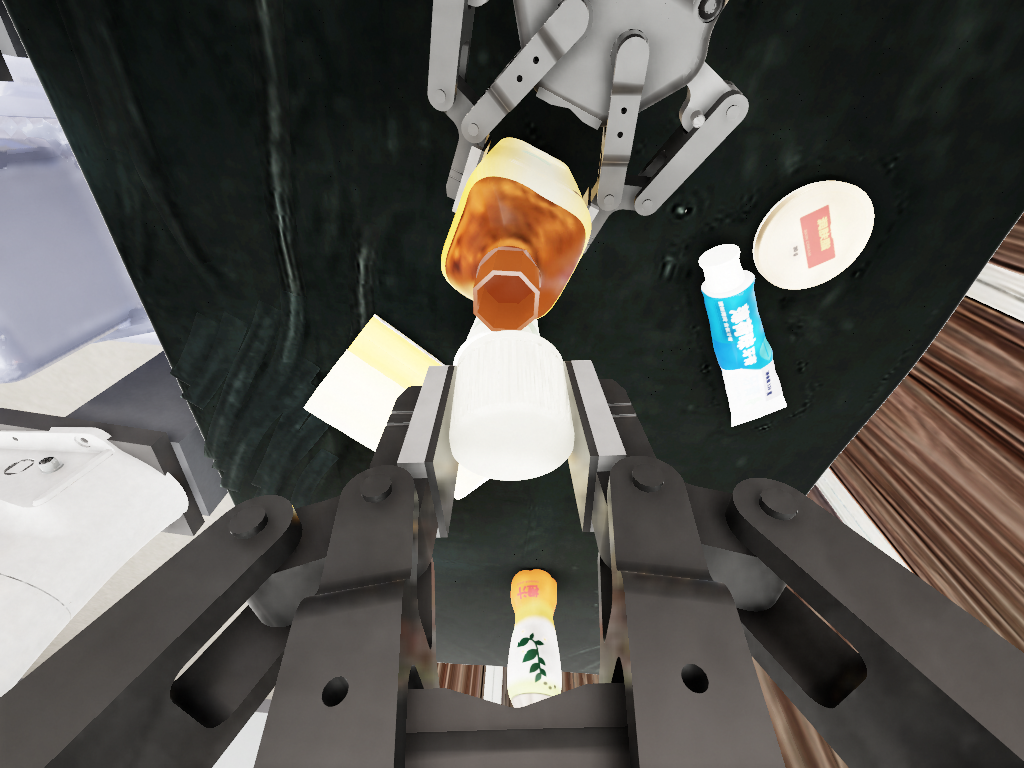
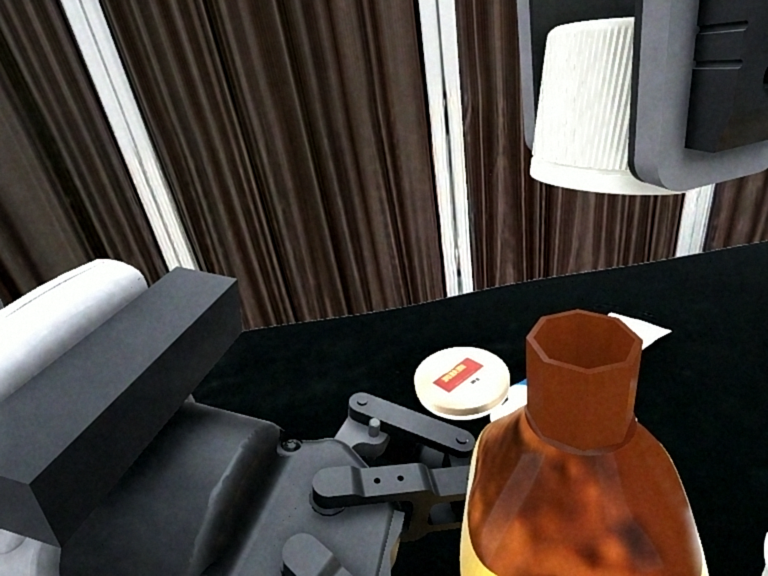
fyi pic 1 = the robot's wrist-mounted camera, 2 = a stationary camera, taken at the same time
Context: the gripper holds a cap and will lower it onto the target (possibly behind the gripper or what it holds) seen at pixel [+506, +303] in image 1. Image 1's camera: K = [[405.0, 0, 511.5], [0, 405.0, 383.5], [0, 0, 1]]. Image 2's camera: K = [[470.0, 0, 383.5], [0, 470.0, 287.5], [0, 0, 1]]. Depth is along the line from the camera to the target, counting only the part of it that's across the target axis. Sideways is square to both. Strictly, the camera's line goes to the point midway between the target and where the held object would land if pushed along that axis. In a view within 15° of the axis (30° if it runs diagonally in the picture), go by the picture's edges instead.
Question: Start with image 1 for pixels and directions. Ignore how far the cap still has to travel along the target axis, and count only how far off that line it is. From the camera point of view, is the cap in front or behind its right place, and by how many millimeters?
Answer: Behind, 5 mm
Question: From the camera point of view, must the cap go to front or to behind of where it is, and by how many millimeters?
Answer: To front, 5 mm
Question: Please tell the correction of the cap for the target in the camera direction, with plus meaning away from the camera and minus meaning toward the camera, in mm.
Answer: -5 mm
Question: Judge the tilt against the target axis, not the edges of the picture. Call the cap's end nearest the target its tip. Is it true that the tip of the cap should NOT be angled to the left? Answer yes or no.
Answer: yes
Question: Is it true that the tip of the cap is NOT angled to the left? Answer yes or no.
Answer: no
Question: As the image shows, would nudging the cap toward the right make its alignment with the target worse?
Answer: Yes
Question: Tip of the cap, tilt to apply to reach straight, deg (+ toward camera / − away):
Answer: -9°
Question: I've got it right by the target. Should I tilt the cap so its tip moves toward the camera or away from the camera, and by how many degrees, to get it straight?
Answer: Tip away from the camera, 9°
